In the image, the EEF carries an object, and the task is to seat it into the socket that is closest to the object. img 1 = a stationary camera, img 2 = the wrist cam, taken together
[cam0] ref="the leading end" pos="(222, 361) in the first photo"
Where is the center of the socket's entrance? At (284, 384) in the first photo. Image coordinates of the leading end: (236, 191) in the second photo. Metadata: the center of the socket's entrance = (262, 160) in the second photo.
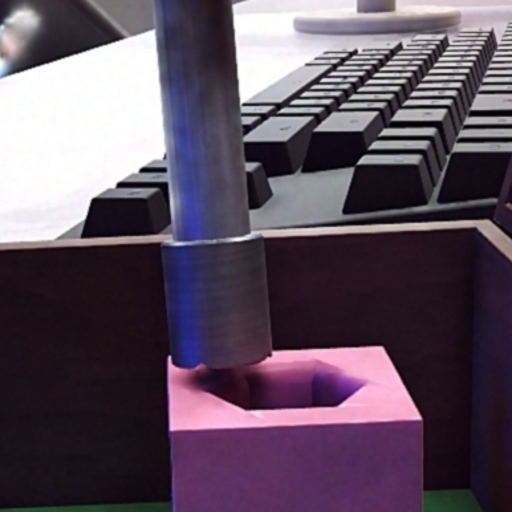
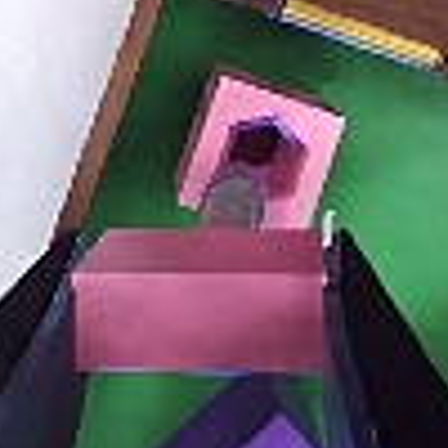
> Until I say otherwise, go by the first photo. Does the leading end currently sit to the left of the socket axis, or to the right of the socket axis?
Left
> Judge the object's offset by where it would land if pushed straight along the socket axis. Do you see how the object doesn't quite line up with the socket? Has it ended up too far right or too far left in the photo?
It's ended up too far left.
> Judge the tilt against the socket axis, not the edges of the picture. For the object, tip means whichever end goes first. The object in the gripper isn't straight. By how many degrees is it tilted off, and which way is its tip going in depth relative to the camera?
8°, tip toward the camera
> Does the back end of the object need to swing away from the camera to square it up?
No
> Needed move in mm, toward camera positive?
2.7 mm
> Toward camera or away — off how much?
2.7 mm away from the camera.
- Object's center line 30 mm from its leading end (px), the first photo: (199, 92)
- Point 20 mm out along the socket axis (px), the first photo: (280, 206)
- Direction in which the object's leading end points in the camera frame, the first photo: [0.09, 0.99, 0.14]
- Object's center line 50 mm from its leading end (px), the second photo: (209, 286)
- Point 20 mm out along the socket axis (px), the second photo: (275, 186)
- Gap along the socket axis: 2.1 mm
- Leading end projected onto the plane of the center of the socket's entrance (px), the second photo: (236, 188)
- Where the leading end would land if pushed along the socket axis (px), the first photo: (222, 378)
